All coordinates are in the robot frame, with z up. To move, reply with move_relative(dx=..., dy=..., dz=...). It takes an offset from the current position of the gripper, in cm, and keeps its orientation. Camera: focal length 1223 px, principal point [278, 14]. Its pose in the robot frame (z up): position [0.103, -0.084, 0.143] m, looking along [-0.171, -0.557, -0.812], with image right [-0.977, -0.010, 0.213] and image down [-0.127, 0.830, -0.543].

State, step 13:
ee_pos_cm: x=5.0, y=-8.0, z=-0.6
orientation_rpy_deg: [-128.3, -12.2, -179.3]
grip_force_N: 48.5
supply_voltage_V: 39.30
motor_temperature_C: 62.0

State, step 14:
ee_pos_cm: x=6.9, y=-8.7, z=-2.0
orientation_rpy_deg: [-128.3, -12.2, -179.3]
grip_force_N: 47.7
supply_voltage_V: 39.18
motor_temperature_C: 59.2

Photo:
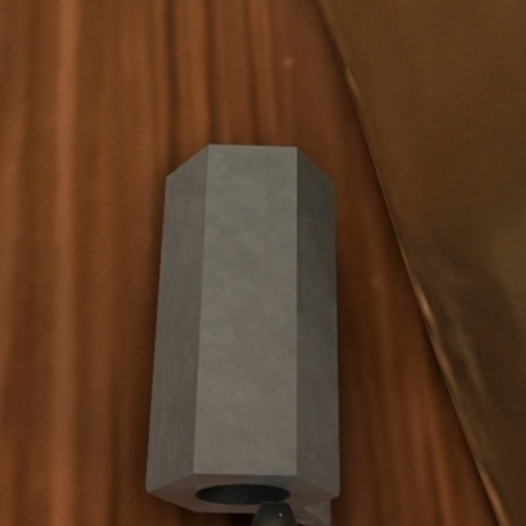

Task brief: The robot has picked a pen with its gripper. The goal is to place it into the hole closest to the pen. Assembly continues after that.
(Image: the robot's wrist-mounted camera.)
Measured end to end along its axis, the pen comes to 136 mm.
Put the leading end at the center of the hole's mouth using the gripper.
move_relative(dx=0.4, dy=-0.1, dz=-0.2)
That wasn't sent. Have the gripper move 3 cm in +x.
move_relative(dx=3.0, dy=0.0, dz=0.0)
